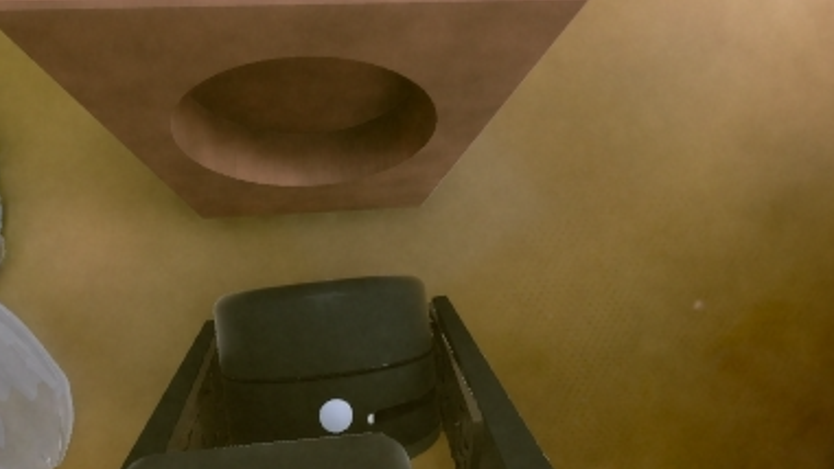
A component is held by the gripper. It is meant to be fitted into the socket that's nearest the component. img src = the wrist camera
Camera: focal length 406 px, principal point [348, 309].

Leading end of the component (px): [320, 285]
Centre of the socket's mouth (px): [308, 141]
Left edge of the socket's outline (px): [179, 146]
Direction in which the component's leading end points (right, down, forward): [-0.11, -0.99, -0.03]
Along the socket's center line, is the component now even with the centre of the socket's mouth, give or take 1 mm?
No
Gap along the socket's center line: 30.0 mm
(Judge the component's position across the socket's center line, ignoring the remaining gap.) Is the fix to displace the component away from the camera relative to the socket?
No
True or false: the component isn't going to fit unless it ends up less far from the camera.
True
